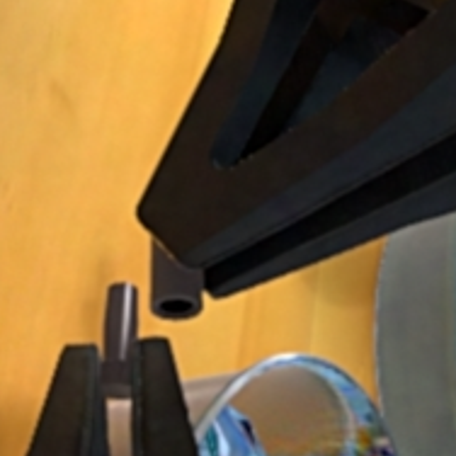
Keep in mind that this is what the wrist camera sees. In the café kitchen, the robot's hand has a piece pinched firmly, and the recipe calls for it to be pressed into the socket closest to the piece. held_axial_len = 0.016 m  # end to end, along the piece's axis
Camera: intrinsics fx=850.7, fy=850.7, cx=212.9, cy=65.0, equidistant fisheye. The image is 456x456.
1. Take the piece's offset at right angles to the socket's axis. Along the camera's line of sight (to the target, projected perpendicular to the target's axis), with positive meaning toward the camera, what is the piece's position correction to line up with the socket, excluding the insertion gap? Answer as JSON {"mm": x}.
{"mm": -11}

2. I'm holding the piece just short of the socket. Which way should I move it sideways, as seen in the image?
Right.

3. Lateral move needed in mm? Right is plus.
8 mm
